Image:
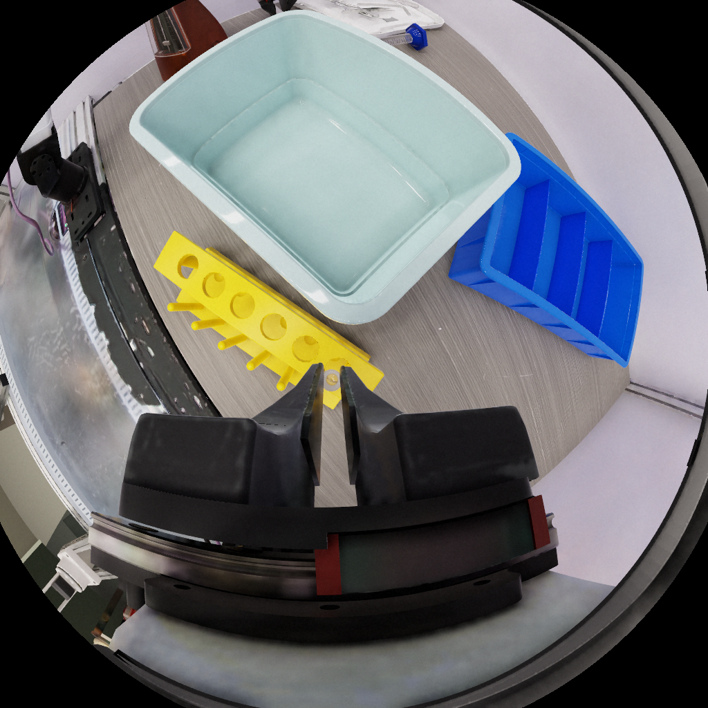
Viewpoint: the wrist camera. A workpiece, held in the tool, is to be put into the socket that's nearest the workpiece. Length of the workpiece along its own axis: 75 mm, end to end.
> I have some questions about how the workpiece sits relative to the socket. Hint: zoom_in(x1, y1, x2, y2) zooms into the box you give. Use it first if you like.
zoom_in(280, 330, 380, 430)
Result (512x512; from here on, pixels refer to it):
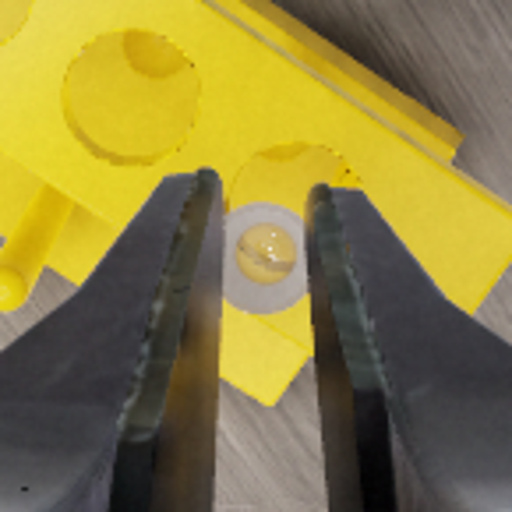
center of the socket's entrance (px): (296, 209)
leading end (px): (266, 253)
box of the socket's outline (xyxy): [229, 142, 363, 273]
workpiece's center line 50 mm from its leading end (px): (263, 256)
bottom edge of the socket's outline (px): (297, 274)
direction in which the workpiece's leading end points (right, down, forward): [-0.07, 0.09, 0.99]

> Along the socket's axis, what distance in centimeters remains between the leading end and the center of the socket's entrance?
Can't tell exactly from nearly end-on: roughly 0.00 to 1.00 cm. A look from the side would settle it.
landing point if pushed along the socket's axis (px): (266, 250)

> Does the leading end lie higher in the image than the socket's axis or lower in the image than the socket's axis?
lower

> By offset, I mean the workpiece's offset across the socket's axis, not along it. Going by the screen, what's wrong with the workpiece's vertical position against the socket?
It's low

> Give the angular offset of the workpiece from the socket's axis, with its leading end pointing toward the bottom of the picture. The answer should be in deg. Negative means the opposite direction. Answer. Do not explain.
+14.7

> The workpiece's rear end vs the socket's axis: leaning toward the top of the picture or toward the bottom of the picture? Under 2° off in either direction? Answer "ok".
up
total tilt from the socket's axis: 14.8°
